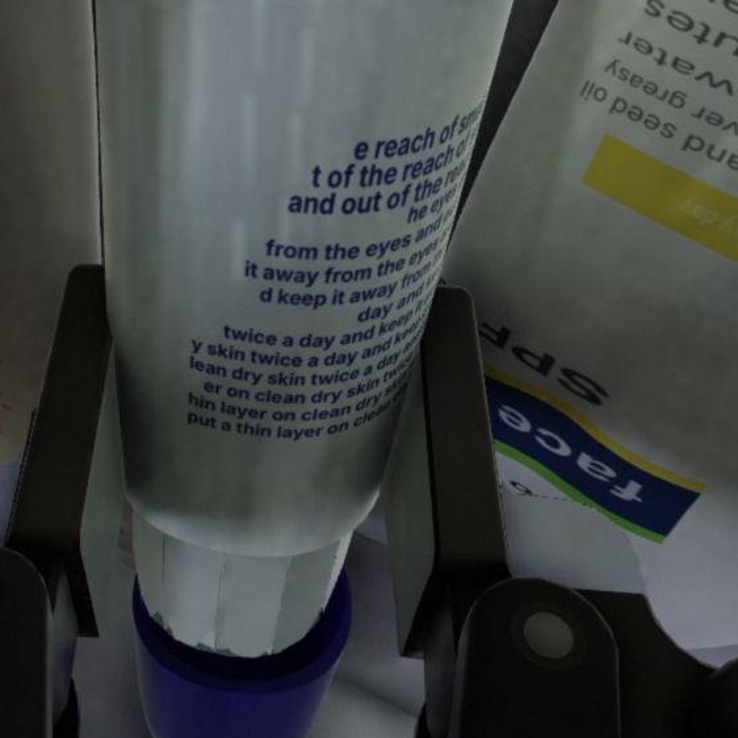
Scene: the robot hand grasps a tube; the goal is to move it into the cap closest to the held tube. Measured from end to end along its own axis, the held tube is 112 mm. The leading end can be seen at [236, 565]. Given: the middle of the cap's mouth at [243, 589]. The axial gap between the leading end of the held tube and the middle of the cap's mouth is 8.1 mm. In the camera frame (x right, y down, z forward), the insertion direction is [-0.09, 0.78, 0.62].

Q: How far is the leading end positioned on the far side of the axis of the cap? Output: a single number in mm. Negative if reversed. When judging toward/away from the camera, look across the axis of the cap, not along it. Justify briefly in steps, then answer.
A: Leading end at [236, 565], cap at [243, 589]
Gap along the axis ≈ 8.1 mm
Pushed straight in, it lands at [232, 597]
Its miss has a component of 9.6 px towards the camera
Scale that way ≈ 4.97 px/mm
Offset = 9.6 / 4.97 = 1.9 mm
Final answer: -1.9

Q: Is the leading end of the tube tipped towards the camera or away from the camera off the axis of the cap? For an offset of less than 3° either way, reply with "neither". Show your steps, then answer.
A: Leading end at [236, 565]
50 mm back along its center line: [266, 323]
If it were straight, that would be at [274, 297]
The difference has a component of 24.9 px towards the camera
At about 4.67 px/mm, that's 24.9 / 4.67 = 5.3 mm
Its rear end leans asin(5.3 / 50) = 6° that way, so its leading end points away from the camera
Final answer: away
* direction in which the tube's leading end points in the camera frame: [-0.07, 0.71, 0.70]
